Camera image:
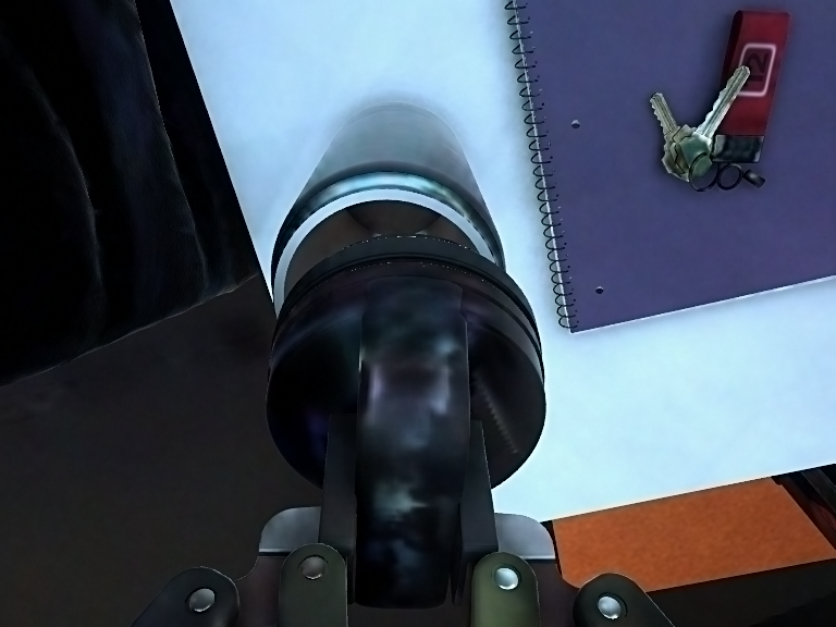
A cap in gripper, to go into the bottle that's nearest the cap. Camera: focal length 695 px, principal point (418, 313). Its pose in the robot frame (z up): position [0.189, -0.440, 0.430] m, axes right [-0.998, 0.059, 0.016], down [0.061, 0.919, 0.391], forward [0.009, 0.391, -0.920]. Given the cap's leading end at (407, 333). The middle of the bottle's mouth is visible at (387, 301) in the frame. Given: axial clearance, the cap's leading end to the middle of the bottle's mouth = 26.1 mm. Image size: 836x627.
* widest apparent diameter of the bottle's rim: 207 px
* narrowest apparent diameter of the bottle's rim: 191 px
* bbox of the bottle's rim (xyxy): [283, 199, 490, 391]
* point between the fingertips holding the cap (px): (405, 444)
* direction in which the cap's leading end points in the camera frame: [-0.01, -0.59, 0.81]
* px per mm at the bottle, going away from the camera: 2.7
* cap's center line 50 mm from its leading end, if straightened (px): (407, 420)
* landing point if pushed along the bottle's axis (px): (406, 301)
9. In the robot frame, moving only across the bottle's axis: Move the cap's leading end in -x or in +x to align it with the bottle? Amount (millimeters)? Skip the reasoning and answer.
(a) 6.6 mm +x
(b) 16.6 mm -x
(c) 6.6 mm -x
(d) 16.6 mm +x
a
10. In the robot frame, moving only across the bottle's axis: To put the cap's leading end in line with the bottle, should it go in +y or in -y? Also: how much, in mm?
-y, 0.4 mm
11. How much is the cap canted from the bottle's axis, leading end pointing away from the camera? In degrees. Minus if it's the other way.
-13
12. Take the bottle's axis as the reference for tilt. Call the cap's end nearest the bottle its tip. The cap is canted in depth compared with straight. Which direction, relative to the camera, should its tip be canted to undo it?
Away from the camera
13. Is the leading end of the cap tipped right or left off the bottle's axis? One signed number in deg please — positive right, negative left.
0
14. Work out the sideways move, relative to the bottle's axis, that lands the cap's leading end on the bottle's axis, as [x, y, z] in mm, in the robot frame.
[6.6, -0.4, 0.0]
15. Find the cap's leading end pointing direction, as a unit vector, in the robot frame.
[-0.02, -0.22, -0.97]
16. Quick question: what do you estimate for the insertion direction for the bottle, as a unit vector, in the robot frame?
[0.00, 0.00, -1.00]
